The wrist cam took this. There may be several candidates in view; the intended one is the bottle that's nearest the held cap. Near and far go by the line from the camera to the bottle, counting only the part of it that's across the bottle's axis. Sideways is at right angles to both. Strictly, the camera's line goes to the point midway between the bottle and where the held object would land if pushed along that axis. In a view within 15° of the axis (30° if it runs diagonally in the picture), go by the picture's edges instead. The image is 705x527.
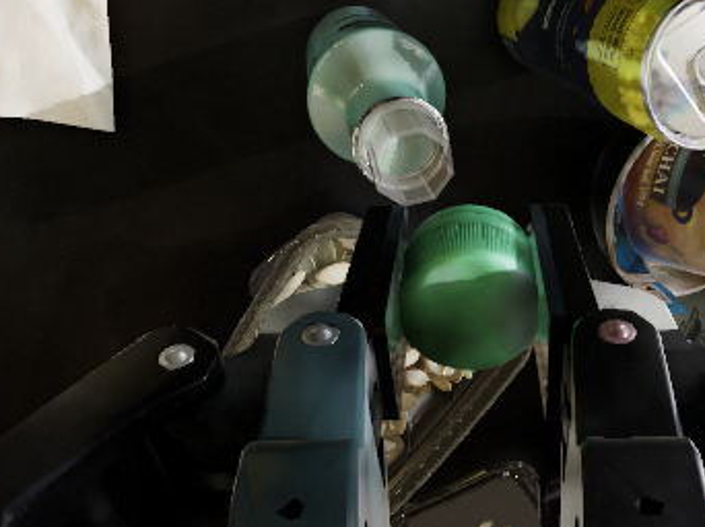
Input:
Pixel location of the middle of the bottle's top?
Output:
(413, 167)
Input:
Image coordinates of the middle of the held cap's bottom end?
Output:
(469, 261)
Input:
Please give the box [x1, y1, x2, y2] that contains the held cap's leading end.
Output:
[406, 204, 533, 312]
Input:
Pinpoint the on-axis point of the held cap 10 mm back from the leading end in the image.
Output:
(469, 289)
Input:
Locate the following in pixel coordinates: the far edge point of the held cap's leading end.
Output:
(494, 308)
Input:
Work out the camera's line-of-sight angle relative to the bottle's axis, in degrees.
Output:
23
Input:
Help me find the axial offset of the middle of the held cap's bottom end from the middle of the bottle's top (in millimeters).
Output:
35.9
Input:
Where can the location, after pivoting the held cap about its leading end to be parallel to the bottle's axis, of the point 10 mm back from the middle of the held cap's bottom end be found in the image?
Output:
(485, 287)
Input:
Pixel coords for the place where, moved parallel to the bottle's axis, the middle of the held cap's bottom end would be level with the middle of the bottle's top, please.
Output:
(430, 190)
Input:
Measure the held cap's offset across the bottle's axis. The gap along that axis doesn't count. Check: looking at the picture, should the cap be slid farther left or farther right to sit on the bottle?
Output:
Farther left
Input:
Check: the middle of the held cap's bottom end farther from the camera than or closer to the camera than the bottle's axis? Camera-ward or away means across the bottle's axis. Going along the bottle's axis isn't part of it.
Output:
farther
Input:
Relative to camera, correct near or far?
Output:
Near
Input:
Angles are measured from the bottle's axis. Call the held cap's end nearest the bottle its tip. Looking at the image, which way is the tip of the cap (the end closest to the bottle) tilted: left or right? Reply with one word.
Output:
right
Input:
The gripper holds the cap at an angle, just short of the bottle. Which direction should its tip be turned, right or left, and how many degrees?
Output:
Left, 15 degrees
